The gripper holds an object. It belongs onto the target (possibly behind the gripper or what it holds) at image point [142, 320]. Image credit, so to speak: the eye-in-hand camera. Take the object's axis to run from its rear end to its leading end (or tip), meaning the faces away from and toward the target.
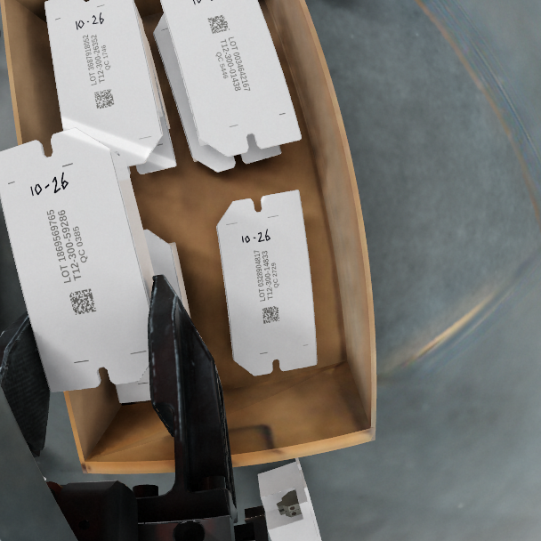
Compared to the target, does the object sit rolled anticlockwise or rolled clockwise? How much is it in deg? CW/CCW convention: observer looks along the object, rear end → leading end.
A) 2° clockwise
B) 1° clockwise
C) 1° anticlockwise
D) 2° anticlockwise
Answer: D

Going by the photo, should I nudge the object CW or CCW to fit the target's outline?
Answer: Nudge it 2° CW.

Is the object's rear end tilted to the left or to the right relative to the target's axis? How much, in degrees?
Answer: Right, 1°

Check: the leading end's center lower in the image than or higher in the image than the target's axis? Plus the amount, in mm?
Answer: Higher, 35.1 mm

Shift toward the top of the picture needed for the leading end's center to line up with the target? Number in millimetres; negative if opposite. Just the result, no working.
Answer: -35.1

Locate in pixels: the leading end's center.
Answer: (95, 255)

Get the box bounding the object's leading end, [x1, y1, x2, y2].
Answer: [37, 159, 156, 341]

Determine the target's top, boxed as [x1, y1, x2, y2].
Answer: [86, 229, 196, 403]

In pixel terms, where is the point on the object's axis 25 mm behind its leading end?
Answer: (74, 263)

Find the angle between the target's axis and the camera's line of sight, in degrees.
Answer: 18°

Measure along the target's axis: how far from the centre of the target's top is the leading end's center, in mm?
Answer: 39.0 mm

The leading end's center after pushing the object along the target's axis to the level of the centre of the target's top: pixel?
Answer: (117, 245)
